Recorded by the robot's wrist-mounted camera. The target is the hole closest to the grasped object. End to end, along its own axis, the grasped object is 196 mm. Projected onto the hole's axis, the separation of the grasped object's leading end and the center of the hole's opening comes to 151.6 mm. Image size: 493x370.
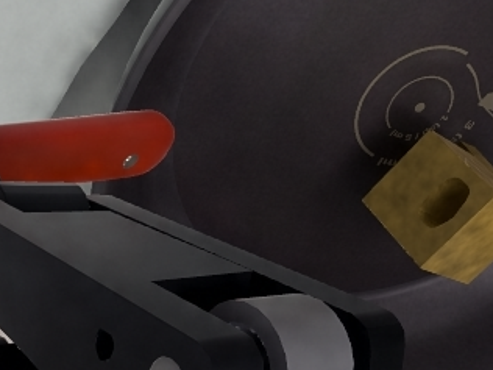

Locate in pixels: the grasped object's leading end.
(165, 141)
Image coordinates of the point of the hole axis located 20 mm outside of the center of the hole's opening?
(421, 191)
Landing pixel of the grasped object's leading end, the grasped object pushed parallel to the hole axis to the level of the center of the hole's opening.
(422, 241)
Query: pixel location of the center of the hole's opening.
(443, 203)
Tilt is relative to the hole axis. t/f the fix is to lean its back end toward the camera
false
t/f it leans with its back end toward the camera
true
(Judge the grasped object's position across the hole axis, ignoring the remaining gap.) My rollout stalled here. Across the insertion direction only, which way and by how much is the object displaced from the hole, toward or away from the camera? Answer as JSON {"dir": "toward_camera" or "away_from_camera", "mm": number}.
{"dir": "away_from_camera", "mm": 1.3}
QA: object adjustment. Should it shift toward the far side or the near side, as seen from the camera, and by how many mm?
Near side, 1.3 mm
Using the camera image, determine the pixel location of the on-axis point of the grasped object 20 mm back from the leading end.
(112, 147)
